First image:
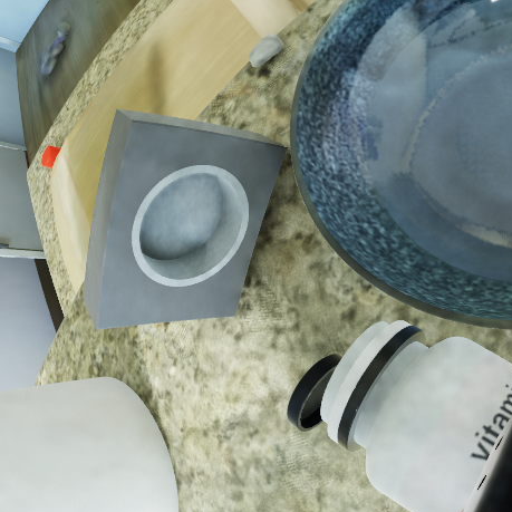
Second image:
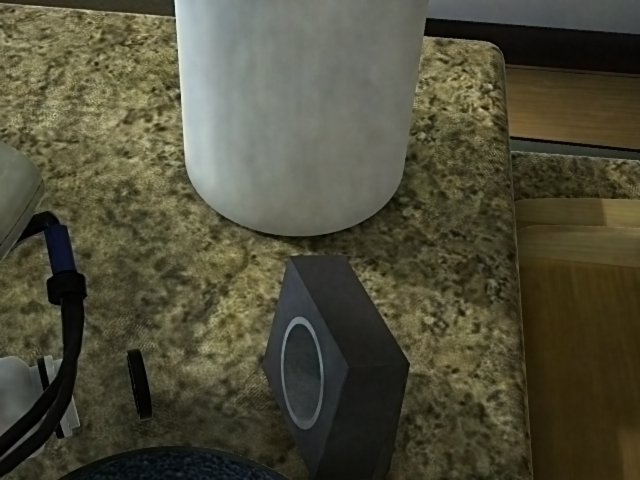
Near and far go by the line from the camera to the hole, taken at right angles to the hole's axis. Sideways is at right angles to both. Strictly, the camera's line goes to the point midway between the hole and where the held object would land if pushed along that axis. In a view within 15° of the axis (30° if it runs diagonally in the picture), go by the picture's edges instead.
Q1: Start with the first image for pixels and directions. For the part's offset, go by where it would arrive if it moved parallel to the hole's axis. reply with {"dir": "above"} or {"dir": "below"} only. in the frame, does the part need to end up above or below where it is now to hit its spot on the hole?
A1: {"dir": "below"}

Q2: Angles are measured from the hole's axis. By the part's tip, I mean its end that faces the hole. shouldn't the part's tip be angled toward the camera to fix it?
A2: no

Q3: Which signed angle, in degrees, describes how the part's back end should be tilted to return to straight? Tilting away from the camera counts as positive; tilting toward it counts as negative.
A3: -14°

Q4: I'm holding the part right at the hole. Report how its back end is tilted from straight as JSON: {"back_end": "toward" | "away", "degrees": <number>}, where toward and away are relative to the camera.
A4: {"back_end": "away", "degrees": 14}
